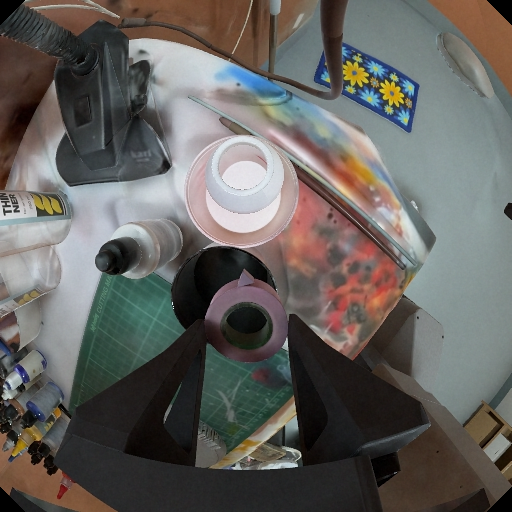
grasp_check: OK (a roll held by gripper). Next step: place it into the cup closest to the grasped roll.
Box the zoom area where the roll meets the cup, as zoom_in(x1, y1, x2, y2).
zoom_in(100, 160, 370, 430)
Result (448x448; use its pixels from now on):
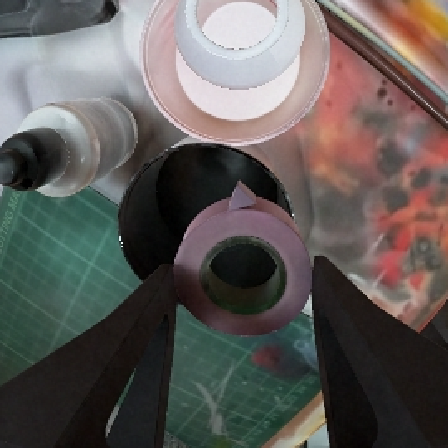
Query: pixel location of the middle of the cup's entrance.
(204, 234)
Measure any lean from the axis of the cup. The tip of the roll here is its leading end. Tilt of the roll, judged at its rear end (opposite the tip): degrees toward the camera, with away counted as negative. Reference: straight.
5.8°
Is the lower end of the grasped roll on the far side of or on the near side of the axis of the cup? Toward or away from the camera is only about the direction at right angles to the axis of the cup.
far side
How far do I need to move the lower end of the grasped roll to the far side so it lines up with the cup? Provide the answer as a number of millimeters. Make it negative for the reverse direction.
-2.9
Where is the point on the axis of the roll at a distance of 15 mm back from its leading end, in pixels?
(242, 272)
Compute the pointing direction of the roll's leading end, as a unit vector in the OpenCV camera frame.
[-0.03, -0.09, 1.00]
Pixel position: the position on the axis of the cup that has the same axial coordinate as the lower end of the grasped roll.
(202, 242)
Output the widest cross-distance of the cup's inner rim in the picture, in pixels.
175 px
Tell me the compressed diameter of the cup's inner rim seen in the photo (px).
160 px
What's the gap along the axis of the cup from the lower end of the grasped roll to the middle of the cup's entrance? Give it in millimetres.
7.5 mm
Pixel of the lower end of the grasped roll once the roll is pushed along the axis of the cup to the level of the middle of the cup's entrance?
(243, 247)
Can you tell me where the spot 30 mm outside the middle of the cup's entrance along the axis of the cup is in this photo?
(194, 272)
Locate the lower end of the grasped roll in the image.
(242, 256)
